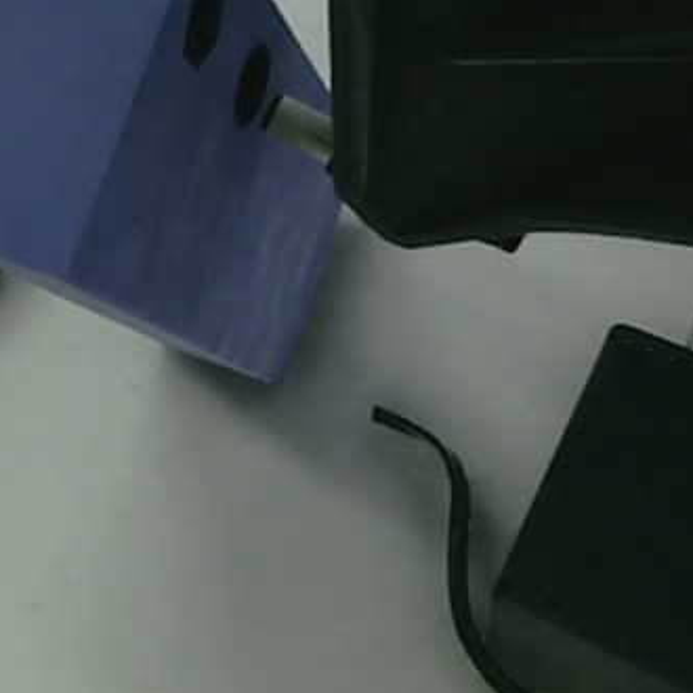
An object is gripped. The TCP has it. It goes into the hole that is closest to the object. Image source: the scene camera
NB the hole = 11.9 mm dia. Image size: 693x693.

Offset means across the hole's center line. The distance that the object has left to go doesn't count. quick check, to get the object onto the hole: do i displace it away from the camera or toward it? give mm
away from the camera, 1.4 mm

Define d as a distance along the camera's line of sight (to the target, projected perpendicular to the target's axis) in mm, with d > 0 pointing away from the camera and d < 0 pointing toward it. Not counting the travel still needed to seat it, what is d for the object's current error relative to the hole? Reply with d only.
-1.4

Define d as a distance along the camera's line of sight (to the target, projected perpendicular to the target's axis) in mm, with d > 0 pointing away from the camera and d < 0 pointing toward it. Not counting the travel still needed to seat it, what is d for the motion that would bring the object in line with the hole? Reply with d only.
1.4

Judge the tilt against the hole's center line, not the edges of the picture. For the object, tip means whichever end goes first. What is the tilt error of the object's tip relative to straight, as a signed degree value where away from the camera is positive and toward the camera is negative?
-14°

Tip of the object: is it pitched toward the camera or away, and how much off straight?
Toward, 14°

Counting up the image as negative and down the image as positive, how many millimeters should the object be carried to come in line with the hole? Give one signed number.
-2.6 mm

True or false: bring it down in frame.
False

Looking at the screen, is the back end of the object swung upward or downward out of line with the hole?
downward
